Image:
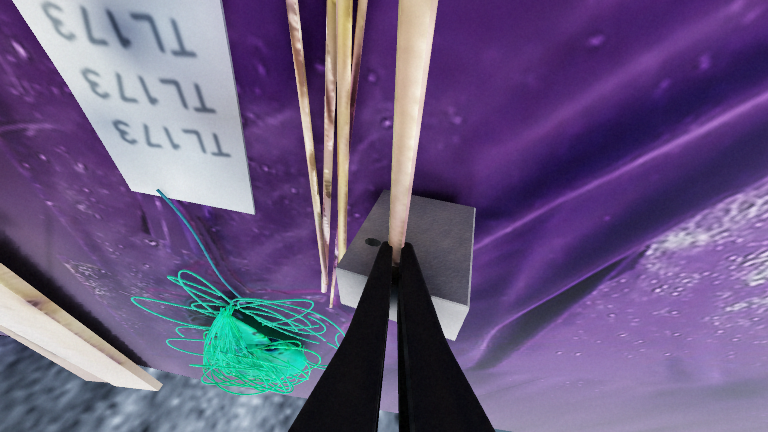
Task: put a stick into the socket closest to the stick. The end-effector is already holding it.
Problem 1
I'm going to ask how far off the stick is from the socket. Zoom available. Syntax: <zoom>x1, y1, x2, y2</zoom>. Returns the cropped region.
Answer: <zoom>320, 170, 470, 320</zoom>
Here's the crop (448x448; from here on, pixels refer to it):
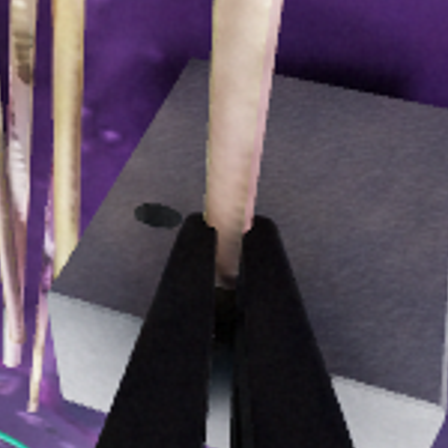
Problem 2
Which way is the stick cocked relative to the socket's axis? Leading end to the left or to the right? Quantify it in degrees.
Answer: Right, 1°
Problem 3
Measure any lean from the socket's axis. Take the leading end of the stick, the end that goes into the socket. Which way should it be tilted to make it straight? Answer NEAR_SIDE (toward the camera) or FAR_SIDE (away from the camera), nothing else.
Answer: NEAR_SIDE
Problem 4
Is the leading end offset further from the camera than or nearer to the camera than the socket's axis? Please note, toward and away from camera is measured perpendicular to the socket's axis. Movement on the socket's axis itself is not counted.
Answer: Nearer
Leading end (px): (222, 277)
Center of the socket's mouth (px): (158, 215)
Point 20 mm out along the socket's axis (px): (157, 92)
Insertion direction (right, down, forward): [-0.02, 0.77, 0.63]
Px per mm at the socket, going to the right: 7.6
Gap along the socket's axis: 1 mm
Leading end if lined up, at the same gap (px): (158, 210)
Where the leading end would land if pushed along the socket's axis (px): (222, 282)
